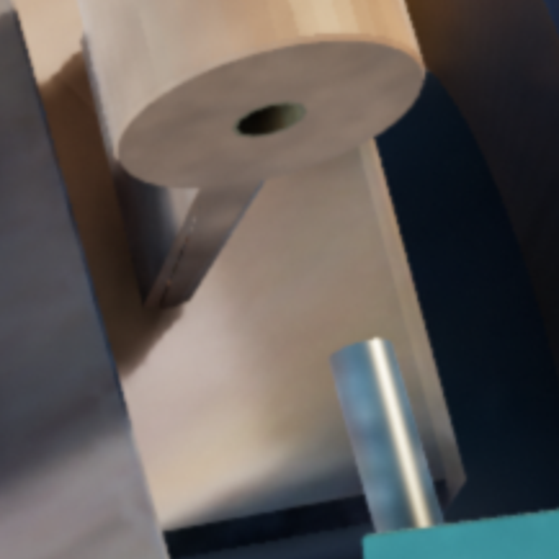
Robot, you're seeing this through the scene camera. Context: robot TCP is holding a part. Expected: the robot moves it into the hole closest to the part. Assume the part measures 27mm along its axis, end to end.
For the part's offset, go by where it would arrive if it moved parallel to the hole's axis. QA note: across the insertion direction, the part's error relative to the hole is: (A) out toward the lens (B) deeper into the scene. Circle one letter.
A
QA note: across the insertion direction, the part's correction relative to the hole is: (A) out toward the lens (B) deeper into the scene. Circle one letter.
B
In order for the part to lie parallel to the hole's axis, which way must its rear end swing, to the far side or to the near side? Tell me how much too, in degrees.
0°
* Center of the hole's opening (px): (269, 120)
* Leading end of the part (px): (359, 351)
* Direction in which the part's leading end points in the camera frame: [-0.19, -0.92, 0.34]
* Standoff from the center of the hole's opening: 27.5 mm
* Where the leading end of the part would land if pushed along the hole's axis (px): (286, 88)
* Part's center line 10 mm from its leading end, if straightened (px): (388, 454)
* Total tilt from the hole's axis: 0°
